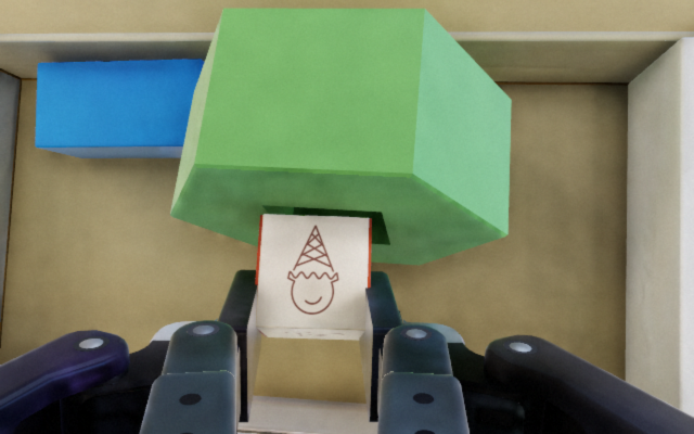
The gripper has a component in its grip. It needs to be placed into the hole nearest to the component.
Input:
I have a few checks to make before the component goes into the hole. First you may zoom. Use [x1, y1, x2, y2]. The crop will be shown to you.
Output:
[150, 154, 430, 434]
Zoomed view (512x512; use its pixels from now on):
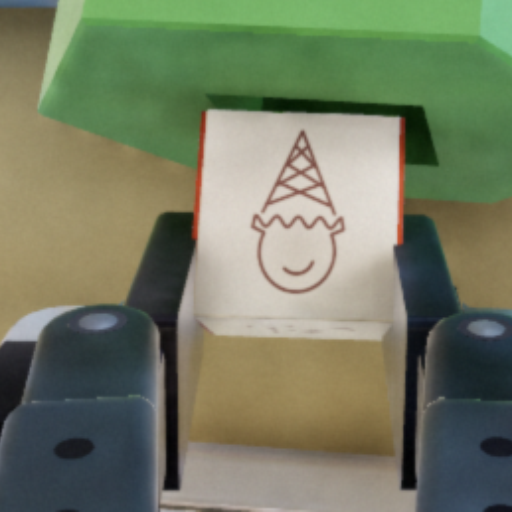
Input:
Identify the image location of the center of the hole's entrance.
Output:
x=330, y=132
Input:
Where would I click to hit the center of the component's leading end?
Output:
x=306, y=139
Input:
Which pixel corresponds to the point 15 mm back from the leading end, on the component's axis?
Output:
x=302, y=240
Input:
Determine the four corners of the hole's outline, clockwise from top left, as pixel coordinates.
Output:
x=204, y=93, x=423, y=105, x=439, y=166, x=255, y=154
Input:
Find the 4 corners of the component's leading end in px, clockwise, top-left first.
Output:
x=201, y=108, x=405, y=115, x=394, y=164, x=222, y=159
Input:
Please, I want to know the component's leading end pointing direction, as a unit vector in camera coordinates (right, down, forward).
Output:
[0.03, -0.96, 0.28]
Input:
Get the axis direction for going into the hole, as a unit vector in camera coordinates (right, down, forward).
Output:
[0.10, -0.95, 0.29]
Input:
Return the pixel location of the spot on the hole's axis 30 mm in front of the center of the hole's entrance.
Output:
x=307, y=338
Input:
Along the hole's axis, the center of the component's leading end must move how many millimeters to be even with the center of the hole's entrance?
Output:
1.4 mm
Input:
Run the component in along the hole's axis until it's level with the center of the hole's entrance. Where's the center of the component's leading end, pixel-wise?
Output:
x=307, y=130
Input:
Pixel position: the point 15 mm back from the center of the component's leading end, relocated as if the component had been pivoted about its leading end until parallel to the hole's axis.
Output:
x=294, y=239
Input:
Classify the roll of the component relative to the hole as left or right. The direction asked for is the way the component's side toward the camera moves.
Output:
right
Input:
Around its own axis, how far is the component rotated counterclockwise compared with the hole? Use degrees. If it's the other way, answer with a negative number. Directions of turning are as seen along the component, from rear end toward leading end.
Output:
-9
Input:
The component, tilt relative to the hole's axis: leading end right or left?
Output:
left
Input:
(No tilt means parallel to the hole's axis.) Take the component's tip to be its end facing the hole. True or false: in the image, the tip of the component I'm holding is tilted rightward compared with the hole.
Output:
False
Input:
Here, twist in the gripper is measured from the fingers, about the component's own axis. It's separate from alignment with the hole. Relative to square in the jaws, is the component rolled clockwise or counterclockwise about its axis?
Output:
counterclockwise
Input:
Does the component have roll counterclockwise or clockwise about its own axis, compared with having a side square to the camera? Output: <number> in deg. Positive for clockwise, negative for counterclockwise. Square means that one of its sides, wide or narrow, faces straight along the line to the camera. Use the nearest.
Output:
-2
